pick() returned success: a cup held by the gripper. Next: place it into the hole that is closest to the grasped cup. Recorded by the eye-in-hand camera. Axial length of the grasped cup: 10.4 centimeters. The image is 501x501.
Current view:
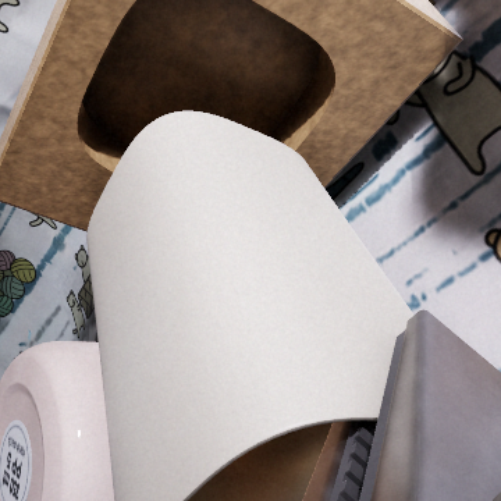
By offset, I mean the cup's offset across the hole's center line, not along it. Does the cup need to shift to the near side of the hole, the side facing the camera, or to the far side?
near
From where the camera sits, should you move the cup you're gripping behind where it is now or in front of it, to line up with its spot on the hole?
In front
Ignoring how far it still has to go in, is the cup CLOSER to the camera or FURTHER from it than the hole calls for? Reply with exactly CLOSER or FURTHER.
FURTHER
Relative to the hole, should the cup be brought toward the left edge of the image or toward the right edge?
It should be brought toward the right edge.
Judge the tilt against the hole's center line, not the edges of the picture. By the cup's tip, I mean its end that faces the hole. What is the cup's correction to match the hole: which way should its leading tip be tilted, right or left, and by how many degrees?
Right, 9 degrees
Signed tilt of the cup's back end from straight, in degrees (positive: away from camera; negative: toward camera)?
-2°
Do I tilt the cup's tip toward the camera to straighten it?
Yes.
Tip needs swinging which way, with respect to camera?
Toward the camera.
